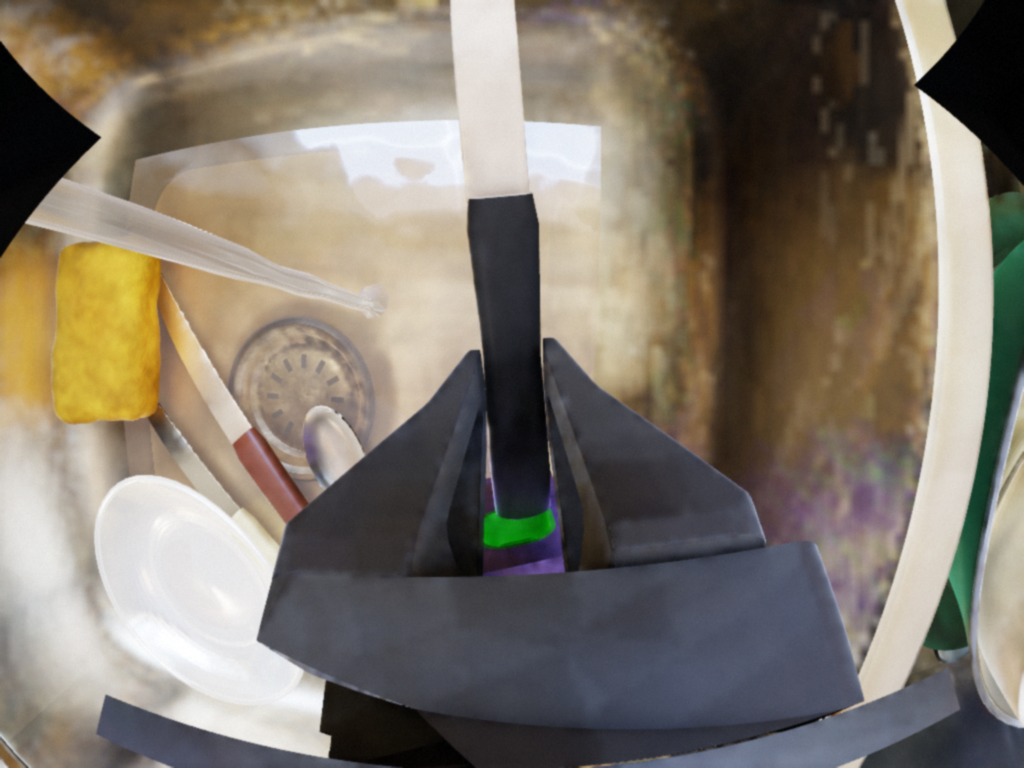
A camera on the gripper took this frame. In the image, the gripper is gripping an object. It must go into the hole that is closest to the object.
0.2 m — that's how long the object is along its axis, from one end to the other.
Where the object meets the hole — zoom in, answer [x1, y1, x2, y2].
[360, 310, 640, 590]
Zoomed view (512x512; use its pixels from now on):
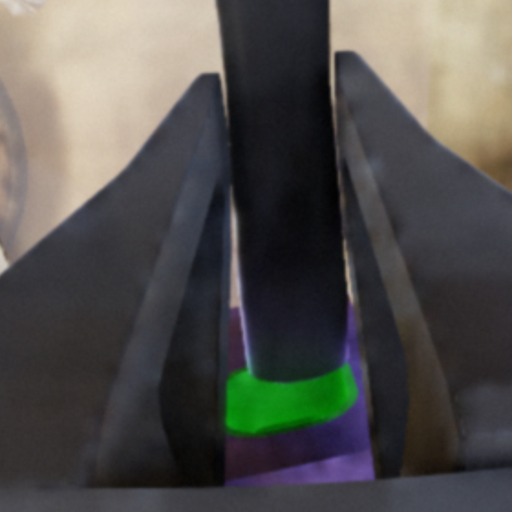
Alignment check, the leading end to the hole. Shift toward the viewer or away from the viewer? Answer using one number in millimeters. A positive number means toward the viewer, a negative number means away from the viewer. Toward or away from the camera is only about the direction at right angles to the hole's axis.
3.2
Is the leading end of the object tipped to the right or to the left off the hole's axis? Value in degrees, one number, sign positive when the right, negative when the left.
-4.7
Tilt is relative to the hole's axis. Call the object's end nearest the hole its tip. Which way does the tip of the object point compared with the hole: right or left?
Left
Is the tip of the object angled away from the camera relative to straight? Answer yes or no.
yes
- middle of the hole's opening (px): (282, 393)
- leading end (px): (298, 370)
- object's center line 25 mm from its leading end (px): (290, 257)
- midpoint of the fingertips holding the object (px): (279, 98)
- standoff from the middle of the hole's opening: 1.8 mm
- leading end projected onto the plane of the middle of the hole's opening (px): (299, 377)
